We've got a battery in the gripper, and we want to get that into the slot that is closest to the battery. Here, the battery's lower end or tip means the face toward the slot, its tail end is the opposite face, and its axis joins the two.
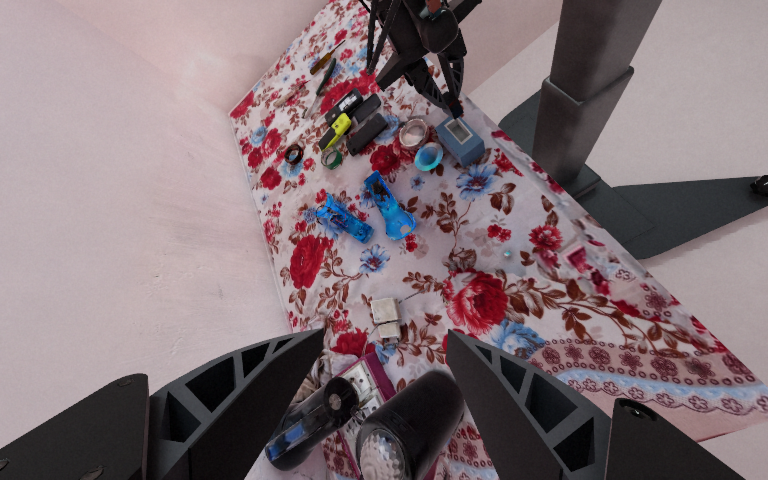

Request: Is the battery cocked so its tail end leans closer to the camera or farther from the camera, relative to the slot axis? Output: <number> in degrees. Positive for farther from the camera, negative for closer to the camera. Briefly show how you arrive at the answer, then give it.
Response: Lower end at (453, 112)
20 mm back along its center line: (448, 101)
If it were straight, that would be at (451, 103)
The difference has a component of 3.7 px farther from the camera
At about 0.52 px/mm, that's 3.7 / 0.52 = 7.1 mm
Its tail end leans asin(7.1 / 20) = 21° that way, so its lower end points closer to the camera
So: 21

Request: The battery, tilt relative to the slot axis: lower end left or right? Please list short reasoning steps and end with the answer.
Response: Lower end at (453, 112)
20 mm back along its center line: (448, 101)
If it were straight, that would be at (451, 103)
The difference has a component of 1.7 px left
At about 0.72 px/mm, that's 1.7 / 0.72 = 2.4 mm
Its tail end leans asin(2.4 / 20) = 7° that way, so its lower end points right
So: right

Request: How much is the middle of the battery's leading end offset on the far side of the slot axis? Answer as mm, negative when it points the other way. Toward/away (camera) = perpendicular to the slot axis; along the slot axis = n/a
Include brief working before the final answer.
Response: Lower end at (453, 112), slot at (458, 129)
Gap along the axis ≈ 40.3 mm
Pushed straight in, it lands at (458, 127)
Its miss has a component of 2.3 px farther from the camera
Scale that way ≈ 0.48 px/mm
Offset = 2.3 / 0.48 = 4.8 mm
So: 4.8
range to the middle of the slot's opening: 48.2 cm
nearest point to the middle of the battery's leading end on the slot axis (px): (454, 114)
